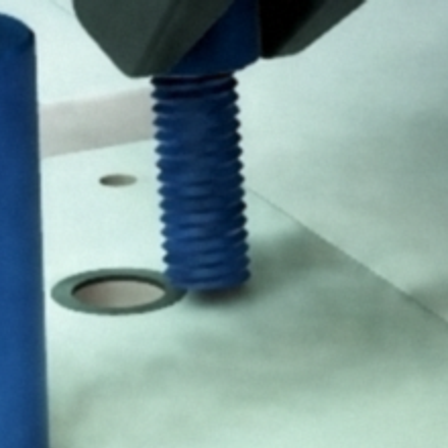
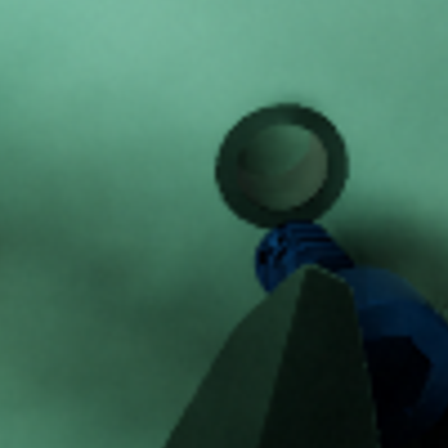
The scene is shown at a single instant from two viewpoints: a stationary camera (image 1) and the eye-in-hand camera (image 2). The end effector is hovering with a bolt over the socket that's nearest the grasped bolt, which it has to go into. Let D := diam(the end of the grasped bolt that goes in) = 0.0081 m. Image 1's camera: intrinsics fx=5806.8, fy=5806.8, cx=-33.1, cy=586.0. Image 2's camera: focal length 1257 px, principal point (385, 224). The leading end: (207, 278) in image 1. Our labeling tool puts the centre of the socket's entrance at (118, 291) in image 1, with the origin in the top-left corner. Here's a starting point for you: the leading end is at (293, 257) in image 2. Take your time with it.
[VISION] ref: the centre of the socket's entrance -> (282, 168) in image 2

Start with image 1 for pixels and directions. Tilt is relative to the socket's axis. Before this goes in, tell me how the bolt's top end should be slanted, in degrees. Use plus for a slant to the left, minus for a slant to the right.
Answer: -2.5°
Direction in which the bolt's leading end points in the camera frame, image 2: [-0.32, -0.30, 0.90]
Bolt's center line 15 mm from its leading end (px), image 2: (337, 314)

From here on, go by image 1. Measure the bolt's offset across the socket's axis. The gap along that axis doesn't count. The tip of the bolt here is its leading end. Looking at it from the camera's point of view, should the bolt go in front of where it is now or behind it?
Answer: behind
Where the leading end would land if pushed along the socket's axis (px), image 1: (207, 296)
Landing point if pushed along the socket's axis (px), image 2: (290, 250)
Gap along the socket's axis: 1.7 mm
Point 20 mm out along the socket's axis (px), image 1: (112, 86)
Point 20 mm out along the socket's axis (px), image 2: (319, 253)

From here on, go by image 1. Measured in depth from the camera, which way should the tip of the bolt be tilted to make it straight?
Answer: Away from the camera

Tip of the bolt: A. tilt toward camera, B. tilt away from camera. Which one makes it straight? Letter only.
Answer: B
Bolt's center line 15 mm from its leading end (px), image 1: (196, 120)
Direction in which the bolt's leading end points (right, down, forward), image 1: [0.08, 0.96, 0.28]
